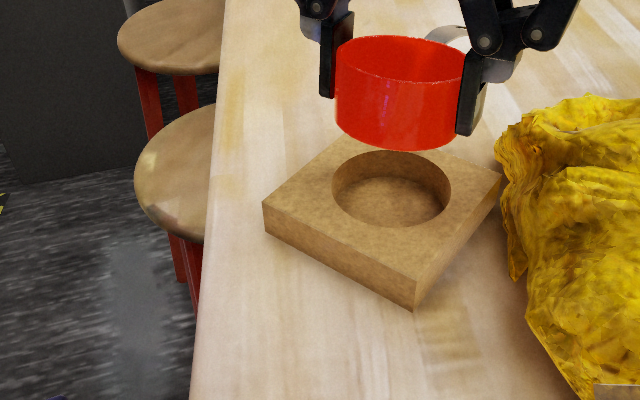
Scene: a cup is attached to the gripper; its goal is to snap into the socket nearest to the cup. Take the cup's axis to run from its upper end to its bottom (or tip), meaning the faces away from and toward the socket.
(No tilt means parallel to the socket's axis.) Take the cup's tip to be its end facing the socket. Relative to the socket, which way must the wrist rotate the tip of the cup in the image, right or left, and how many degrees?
Right, 4.1 degrees
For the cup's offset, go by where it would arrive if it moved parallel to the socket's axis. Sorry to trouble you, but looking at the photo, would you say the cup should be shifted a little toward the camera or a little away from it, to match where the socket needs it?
toward
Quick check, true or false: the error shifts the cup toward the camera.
False
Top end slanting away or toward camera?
away
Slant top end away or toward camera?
toward
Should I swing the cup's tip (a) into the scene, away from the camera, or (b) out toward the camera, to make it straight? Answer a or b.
a
